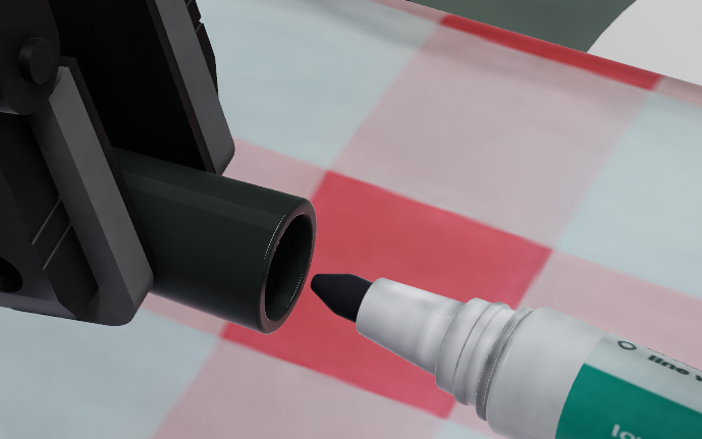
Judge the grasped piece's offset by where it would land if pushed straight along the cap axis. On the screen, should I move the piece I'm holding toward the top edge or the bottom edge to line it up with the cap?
top
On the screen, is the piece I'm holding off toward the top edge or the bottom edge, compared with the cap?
bottom
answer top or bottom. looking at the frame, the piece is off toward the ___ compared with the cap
bottom
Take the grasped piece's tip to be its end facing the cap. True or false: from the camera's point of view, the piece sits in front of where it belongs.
False
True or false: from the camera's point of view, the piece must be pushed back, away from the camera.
False
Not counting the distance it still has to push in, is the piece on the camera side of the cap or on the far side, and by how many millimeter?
On the far side, 4.8 mm.
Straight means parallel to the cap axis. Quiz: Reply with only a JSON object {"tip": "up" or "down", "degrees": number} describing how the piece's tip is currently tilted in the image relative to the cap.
{"tip": "up", "degrees": 5}
